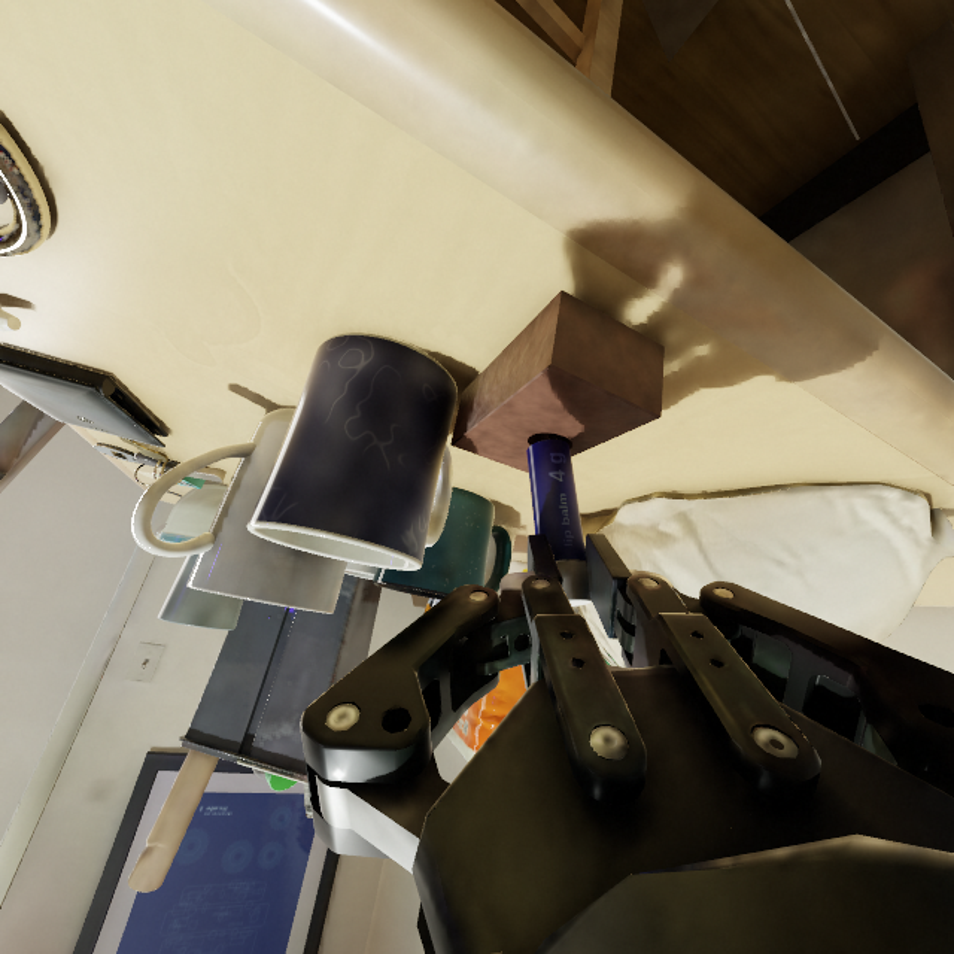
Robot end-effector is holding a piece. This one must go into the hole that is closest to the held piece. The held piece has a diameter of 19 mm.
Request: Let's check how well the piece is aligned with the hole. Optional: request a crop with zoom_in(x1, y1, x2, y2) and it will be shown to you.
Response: zoom_in(410, 380, 640, 610)
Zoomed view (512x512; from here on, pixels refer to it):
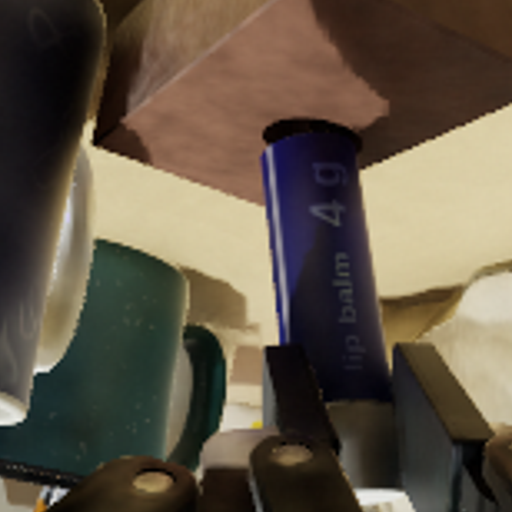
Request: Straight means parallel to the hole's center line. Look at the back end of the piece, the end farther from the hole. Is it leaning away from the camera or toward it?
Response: Toward it
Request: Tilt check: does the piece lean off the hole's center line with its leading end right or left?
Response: Left
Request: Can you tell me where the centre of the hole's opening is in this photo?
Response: [312, 140]
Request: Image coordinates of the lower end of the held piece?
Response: [307, 153]
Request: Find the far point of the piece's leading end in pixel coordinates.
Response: [305, 174]
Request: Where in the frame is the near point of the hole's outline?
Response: [315, 118]
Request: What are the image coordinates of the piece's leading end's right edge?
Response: [355, 149]
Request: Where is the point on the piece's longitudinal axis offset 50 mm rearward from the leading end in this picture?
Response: [339, 401]
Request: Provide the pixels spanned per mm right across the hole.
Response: 5.0
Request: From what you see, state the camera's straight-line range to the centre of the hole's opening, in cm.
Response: 19.5 cm
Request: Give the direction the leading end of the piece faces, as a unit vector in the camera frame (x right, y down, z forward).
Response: [-0.05, -0.91, 0.40]
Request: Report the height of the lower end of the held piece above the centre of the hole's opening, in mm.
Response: 2.9 mm
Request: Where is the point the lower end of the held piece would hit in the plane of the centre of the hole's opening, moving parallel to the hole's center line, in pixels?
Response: [309, 140]
